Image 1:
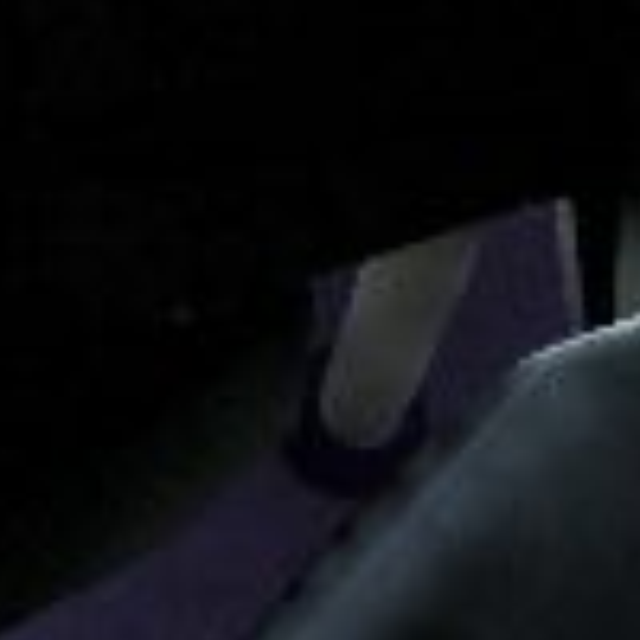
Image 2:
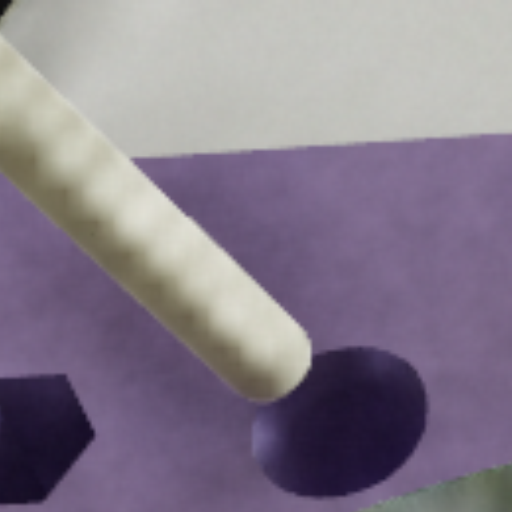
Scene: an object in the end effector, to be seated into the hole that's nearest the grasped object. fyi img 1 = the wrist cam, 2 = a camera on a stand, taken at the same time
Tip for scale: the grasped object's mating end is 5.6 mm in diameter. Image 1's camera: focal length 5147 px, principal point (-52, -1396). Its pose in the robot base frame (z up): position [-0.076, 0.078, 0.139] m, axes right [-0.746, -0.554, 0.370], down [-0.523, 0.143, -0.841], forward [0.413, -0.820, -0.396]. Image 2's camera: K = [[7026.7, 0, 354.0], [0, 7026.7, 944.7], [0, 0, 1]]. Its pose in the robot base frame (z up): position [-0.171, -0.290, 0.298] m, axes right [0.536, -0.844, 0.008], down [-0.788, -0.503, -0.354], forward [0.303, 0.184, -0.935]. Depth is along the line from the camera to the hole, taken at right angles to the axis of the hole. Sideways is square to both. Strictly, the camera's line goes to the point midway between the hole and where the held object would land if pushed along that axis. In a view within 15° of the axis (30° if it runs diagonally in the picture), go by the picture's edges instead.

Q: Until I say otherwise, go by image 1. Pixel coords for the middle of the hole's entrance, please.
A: (349, 423)
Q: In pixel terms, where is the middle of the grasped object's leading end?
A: (359, 408)
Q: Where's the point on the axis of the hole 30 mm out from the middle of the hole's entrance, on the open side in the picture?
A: (452, 173)
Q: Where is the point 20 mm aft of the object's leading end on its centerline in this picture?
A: (385, 344)
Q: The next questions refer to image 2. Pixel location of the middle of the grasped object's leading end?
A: (283, 374)
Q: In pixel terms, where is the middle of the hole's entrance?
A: (339, 422)
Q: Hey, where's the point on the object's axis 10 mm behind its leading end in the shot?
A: (182, 278)
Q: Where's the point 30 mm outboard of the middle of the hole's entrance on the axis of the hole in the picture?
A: (191, 122)
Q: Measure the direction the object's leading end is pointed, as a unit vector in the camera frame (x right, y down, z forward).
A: [0.59, 0.51, 0.63]
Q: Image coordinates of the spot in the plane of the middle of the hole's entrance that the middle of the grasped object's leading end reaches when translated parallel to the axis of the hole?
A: (308, 423)
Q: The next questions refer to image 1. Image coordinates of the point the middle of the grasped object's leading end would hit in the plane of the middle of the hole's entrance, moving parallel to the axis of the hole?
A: (342, 449)
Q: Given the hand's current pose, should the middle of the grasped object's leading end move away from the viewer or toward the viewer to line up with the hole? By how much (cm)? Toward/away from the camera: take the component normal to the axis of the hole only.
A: 0.20 cm away
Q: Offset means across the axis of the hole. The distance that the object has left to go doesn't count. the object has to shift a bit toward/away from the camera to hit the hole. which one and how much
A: away, 2.0 mm
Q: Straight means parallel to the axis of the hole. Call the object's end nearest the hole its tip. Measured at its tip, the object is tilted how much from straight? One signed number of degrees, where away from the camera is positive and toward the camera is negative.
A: +21°
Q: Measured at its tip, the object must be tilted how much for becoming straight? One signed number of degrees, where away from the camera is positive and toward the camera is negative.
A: -21°
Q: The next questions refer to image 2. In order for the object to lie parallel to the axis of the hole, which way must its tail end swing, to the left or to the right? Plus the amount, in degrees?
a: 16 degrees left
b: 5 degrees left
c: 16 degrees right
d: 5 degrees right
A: c
